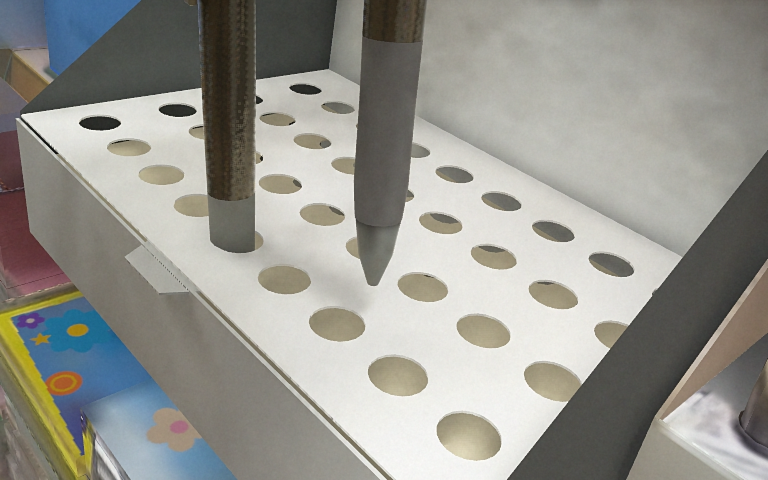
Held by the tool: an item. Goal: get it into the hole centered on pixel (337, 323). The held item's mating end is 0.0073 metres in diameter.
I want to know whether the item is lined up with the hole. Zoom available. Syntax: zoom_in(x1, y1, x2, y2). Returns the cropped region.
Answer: zoom_in(230, 150, 500, 420)
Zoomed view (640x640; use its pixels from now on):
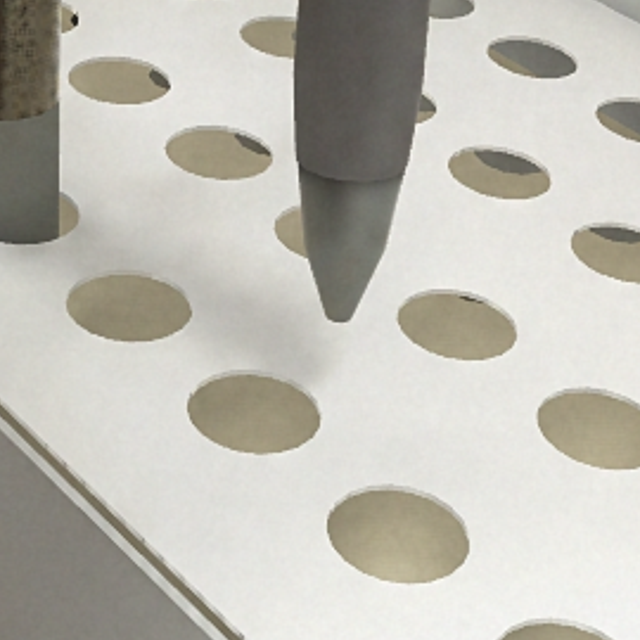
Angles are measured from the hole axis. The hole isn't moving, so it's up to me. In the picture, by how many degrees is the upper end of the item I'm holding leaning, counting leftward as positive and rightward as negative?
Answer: 4.0°
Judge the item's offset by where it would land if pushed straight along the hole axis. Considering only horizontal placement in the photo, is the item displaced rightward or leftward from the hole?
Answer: It's displaced rightward.
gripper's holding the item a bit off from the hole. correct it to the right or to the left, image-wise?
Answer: to the left
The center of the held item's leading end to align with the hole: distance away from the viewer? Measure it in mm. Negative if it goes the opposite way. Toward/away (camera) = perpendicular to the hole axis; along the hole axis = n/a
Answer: -4
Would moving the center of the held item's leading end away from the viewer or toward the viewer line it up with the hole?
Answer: Toward
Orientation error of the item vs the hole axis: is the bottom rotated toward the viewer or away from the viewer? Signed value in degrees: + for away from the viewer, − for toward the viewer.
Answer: -6.4
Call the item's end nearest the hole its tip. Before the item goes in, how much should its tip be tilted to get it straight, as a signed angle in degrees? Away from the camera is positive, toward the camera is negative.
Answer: +6.4°
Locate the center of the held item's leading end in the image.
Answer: [338, 316]
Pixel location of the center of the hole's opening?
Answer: [254, 411]
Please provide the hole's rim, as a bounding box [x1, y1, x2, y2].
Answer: [186, 370, 320, 453]
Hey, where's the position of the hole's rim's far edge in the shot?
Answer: [261, 370]
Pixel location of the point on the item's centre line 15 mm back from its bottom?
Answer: [351, 158]
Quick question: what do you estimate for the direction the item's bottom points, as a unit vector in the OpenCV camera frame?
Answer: [-0.08, 0.91, 0.41]
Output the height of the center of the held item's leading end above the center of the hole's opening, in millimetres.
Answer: 9
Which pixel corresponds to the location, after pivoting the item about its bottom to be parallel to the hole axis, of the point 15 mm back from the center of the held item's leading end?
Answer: [362, 168]
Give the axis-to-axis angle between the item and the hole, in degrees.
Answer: 7.5
